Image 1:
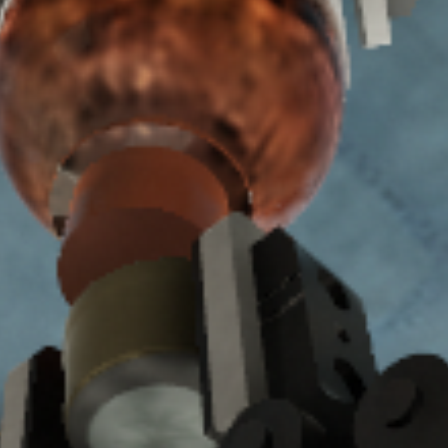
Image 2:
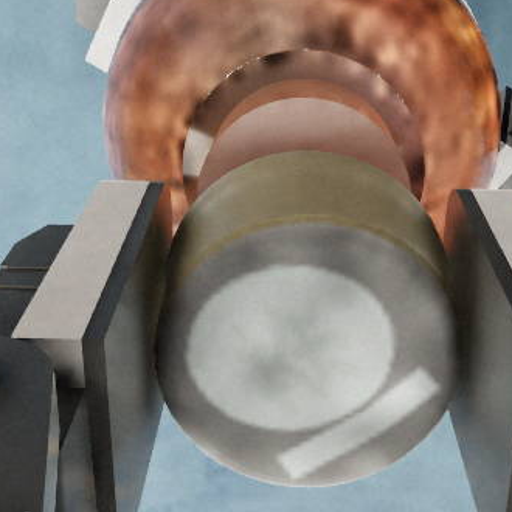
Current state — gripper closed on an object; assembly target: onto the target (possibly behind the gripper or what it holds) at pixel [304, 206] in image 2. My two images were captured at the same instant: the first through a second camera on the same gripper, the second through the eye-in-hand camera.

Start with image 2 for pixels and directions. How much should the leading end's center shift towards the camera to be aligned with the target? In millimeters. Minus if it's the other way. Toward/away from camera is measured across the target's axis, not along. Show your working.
Image 2: leading end at (307, 284), target at (304, 206)
Image 1: leading end at (171, 338), target at (141, 277)
Let g be the gap along the axis, d the offset away from image 2's camera, and s the offset to the right in image 2
s ≈ 0.1 mm
In image 2 it looks 8.6 mm out along the axis: 0.25 g + 0.97 d = 8.6
In image 1 it looks 8.1 mm out along the axis: 0.61 g + 0.48 d - 0.63 s = 8.1
Solving: g = 8.0 mm, d = 6.8 mm
Answer: 6.8

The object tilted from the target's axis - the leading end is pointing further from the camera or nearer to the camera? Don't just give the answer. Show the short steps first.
If it were straight, the object would be seen about 19° from end-on
It's seen about 25° from end-on
Its back end leans 25 - 19 = 6° further from the camera, so its leading end points nearer to the camera
Answer: nearer
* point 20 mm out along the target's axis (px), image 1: (129, 366)
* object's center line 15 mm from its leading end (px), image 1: (173, 415)
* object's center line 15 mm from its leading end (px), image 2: (310, 351)
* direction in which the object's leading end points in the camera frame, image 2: [-0.04, -0.43, 0.90]
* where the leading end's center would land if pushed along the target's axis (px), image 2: (306, 262)
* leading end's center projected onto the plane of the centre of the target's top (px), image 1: (174, 303)
